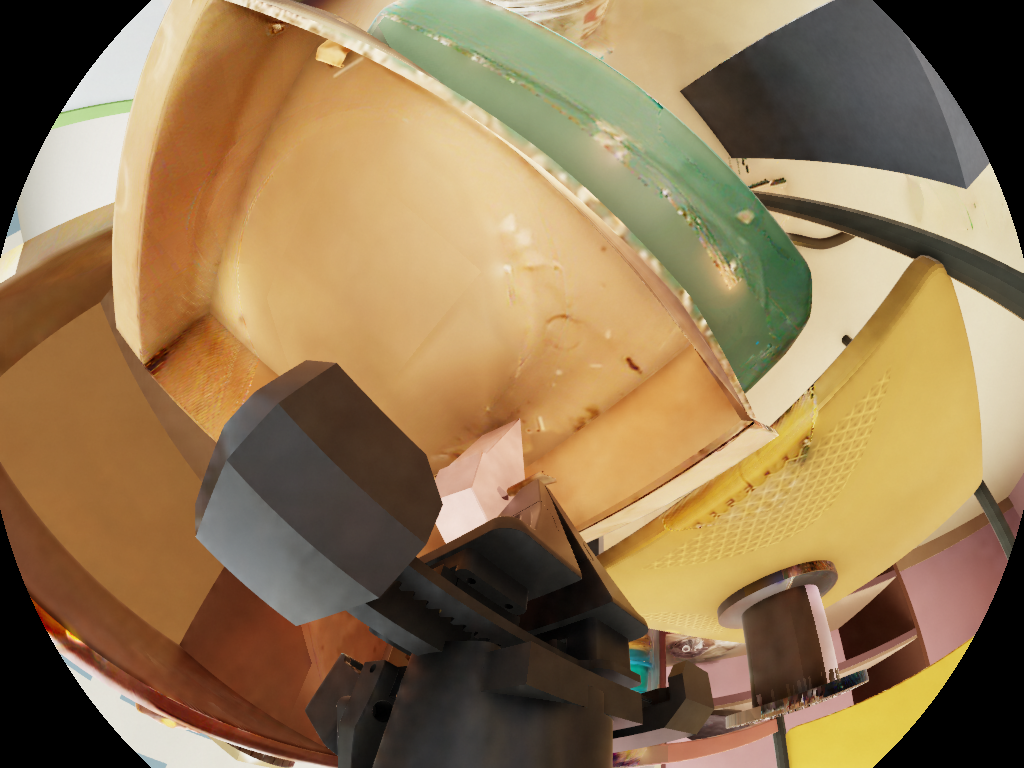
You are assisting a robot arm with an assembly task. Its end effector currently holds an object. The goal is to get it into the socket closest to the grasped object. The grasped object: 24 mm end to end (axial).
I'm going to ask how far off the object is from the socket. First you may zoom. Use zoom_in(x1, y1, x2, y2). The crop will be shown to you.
zoom_in(460, 420, 570, 530)
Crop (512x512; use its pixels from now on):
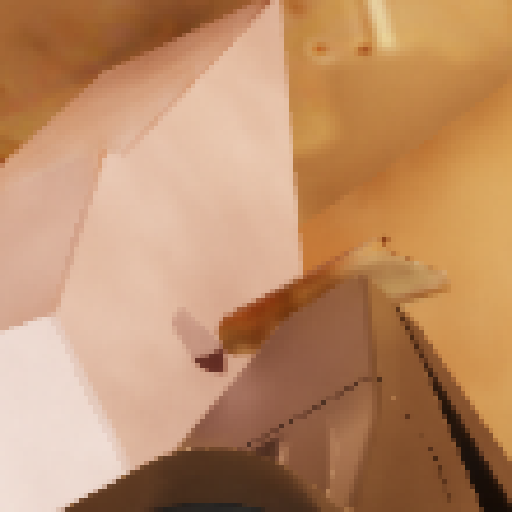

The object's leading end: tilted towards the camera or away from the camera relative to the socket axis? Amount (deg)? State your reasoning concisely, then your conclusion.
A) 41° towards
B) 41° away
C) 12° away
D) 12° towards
If it were straight, the object would be seen about 57° from end-on
It's seen about 69° from end-on
Its back end leans 69 - 57 = 12° away from the camera, so its leading end points towards the camera
=> D

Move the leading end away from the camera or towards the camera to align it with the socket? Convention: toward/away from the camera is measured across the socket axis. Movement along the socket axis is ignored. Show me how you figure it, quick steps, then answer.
Leading end at (222, 337), socket at (199, 345)
Gap along the axis ≈ 1.1 mm
Pushed straight in, it lands at (213, 340)
Its miss has a component of 14.6 px away from the camera
Scale that way ≈ 5.49 px/mm
Offset = 14.6 / 5.49 = 2.7 mm
=> towards

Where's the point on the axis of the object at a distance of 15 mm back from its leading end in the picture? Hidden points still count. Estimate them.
(357, 291)

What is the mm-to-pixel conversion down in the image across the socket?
9.9

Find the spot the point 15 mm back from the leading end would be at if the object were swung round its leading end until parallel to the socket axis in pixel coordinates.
(345, 294)
